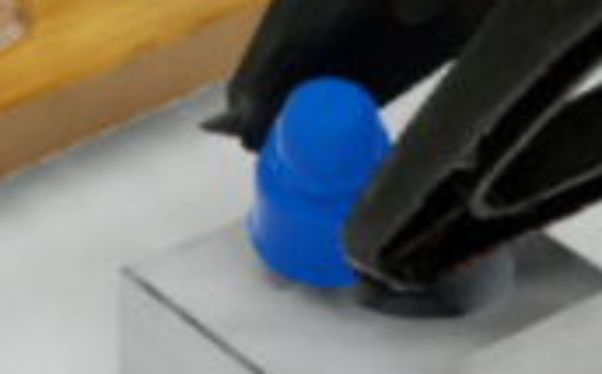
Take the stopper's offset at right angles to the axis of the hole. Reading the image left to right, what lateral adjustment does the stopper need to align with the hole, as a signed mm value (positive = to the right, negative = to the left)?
+10.2 mm
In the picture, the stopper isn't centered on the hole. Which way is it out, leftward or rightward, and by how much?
Leftward, 10.2 mm
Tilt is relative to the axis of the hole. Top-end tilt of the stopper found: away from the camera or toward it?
The top end is tilted 18° toward the camera.
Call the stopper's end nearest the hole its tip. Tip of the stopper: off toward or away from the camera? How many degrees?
Away, 18°
